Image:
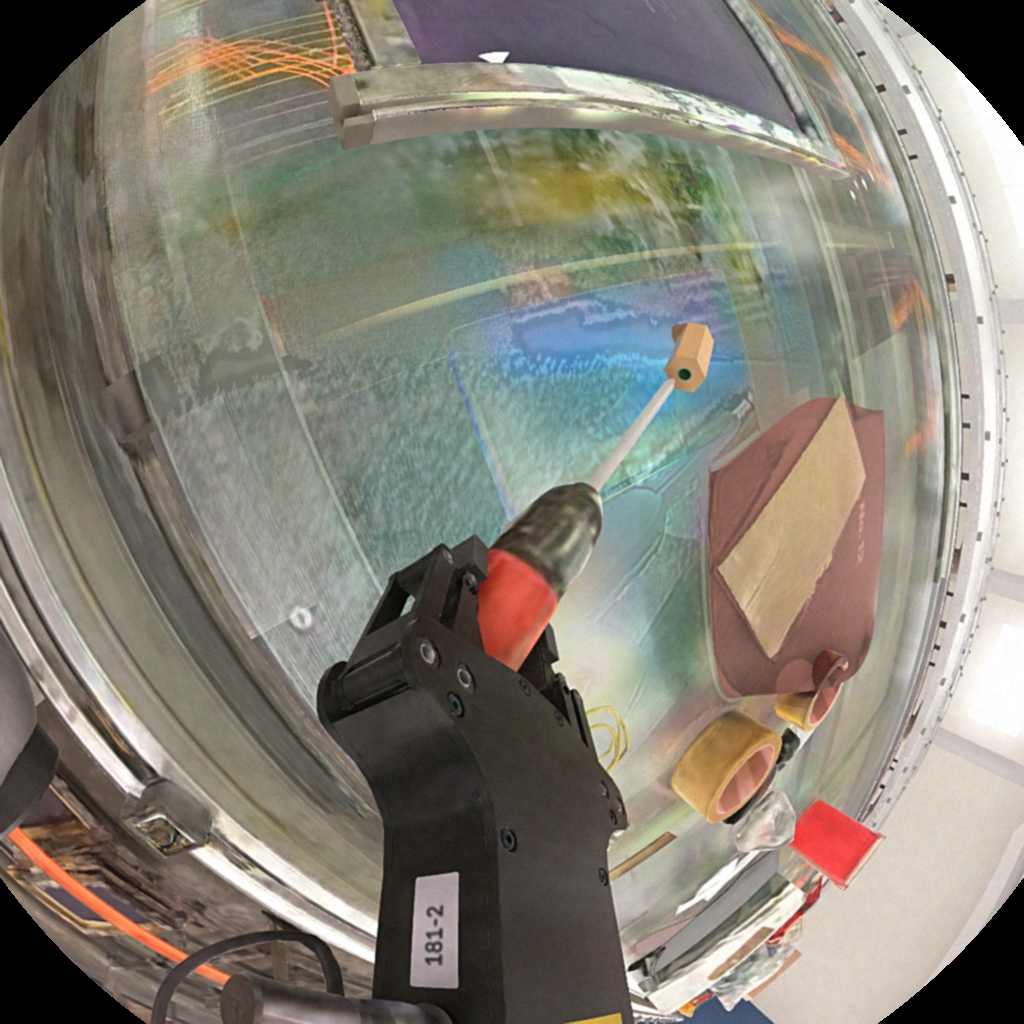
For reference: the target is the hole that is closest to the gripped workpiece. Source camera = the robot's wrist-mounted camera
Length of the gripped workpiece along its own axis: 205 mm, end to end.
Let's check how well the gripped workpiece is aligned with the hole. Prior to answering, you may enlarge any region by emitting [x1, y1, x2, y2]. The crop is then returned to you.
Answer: [630, 320, 730, 420]
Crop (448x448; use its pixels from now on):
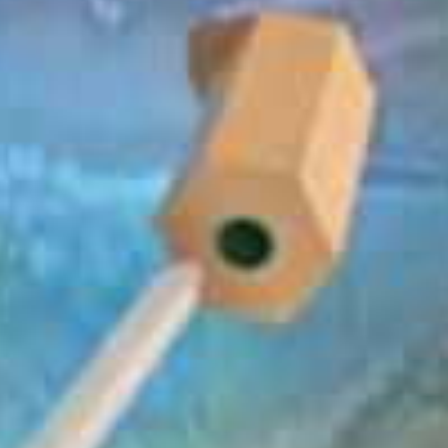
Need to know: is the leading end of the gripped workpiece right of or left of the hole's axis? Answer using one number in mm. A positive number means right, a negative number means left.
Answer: -5
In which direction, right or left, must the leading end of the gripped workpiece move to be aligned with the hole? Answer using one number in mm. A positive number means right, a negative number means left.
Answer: 5
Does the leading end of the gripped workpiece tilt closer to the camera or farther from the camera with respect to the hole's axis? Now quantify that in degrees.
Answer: closer, 7°
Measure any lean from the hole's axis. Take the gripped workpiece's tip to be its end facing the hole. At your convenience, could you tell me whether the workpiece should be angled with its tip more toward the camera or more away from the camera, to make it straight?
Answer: Away
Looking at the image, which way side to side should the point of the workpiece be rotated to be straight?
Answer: Left
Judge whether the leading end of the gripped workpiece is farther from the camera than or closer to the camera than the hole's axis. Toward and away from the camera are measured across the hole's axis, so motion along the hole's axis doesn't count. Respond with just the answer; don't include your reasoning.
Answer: farther
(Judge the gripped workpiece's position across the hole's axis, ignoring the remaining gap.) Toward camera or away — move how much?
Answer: 4 mm toward the camera.
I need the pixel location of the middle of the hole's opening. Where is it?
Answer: (244, 243)
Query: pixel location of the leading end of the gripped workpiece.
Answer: (193, 267)
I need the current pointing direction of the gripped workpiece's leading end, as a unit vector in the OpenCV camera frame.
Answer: [0.59, -0.68, 0.45]
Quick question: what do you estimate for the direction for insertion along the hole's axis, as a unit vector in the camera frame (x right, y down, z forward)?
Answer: [0.45, -0.67, 0.59]
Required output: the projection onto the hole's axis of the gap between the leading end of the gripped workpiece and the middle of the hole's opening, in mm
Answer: 2 mm
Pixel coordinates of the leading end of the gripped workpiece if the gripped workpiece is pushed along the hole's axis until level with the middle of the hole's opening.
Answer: (196, 259)
